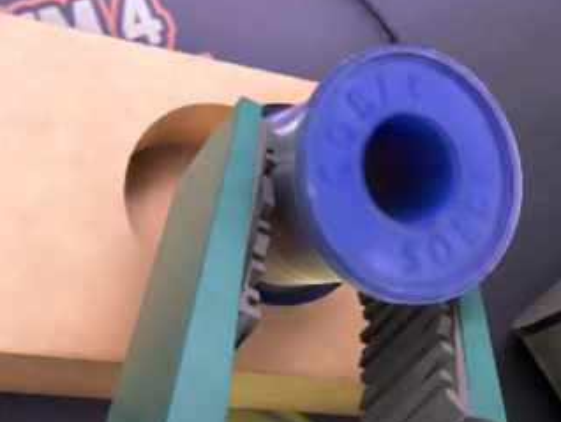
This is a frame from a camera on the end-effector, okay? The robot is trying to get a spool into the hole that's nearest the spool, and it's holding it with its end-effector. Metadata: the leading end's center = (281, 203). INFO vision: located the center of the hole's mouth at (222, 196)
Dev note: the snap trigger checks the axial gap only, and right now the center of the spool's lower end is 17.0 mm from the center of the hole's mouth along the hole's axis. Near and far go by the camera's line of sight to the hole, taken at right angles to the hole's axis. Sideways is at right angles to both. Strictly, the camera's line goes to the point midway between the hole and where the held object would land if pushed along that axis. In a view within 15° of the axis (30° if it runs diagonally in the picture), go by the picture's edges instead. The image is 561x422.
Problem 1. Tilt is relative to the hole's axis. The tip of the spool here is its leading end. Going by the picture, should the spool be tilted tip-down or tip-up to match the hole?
tip-down
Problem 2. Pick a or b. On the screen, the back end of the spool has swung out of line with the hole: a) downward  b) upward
a
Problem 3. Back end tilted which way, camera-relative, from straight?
Toward the camera.
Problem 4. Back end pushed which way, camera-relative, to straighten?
Away from the camera.
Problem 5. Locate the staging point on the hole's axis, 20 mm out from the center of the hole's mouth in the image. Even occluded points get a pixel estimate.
(261, 160)
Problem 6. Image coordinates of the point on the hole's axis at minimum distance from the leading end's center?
(255, 166)
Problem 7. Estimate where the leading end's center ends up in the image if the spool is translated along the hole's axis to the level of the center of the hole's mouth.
(247, 231)
